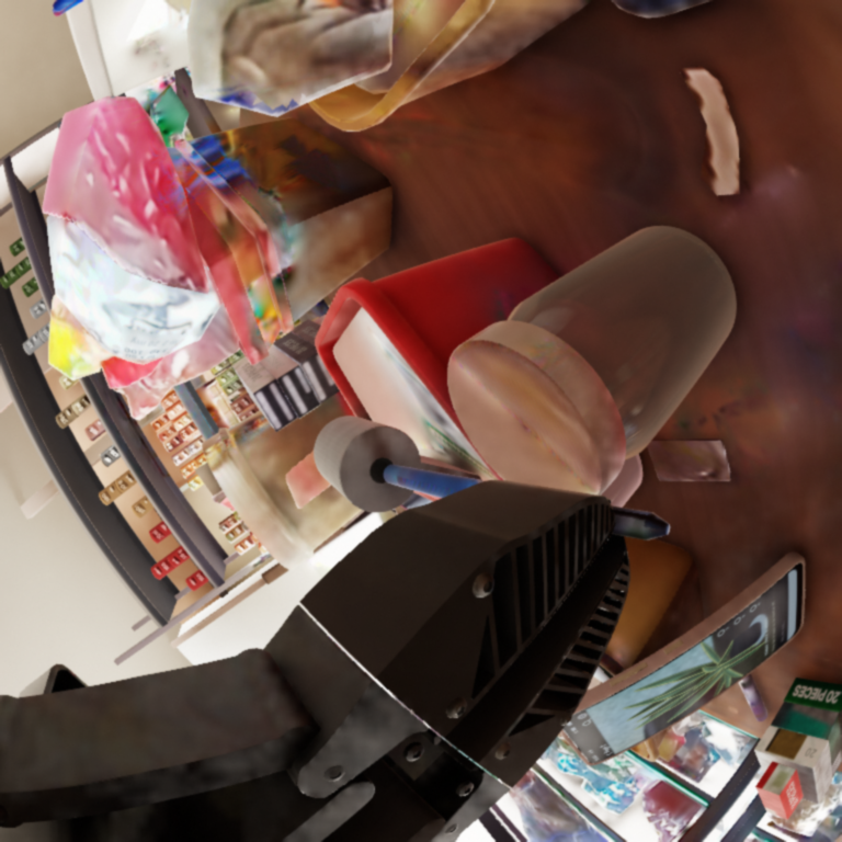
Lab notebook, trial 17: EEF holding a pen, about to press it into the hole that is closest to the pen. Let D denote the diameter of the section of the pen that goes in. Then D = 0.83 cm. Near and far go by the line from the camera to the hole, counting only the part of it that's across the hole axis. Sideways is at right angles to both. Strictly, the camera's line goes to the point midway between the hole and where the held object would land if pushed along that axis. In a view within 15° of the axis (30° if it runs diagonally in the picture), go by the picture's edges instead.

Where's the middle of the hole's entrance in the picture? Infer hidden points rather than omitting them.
(382, 470)
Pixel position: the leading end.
(388, 473)
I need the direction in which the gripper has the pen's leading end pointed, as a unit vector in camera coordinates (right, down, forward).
[-0.57, -0.01, 0.82]
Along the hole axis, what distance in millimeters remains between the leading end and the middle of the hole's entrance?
1 mm
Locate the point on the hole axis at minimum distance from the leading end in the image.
(383, 471)
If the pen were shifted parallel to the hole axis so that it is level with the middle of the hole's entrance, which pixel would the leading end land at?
(388, 472)
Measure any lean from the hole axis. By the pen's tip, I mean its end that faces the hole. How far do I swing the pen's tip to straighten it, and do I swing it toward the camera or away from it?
4°, away from the camera
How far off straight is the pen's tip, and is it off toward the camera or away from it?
4°, toward the camera
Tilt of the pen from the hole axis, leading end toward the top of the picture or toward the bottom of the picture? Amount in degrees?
Down, 8°
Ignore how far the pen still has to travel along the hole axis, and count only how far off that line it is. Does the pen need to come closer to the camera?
Yes.
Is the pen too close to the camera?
No.
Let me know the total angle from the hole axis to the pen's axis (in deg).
9°
